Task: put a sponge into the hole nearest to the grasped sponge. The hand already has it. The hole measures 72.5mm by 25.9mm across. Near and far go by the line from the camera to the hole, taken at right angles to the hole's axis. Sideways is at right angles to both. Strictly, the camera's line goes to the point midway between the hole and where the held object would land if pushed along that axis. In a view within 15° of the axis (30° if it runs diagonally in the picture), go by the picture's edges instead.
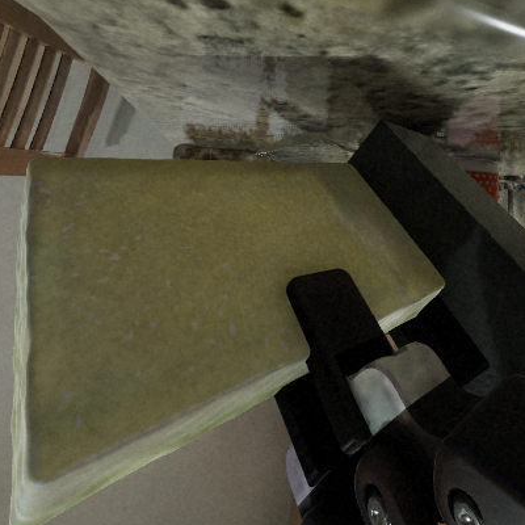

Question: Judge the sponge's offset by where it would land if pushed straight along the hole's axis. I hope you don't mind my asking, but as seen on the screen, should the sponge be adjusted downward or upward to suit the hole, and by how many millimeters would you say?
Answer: Downward, 30 mm
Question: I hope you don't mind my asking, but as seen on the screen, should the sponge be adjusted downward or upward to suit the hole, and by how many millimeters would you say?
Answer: Downward, 30 mm
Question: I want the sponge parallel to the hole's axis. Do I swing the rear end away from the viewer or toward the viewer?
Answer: toward
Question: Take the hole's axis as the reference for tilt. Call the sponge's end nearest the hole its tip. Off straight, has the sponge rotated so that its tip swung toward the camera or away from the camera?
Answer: Toward the camera
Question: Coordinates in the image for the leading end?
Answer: [380, 231]
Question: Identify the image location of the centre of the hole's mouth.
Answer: [409, 299]
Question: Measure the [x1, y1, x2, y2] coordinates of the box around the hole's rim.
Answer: [351, 217, 491, 400]
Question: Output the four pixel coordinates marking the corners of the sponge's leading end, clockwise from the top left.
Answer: [352, 162], [449, 282], [416, 315], [331, 194]
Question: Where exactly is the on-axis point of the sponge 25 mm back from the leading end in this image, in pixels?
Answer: [341, 239]
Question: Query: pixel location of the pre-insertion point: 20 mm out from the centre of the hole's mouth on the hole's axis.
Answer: [385, 309]
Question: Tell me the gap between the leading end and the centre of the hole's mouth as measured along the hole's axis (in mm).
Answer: 15
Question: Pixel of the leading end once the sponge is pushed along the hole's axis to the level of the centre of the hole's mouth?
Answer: [397, 229]
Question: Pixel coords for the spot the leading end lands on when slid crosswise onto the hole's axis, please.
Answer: [392, 306]
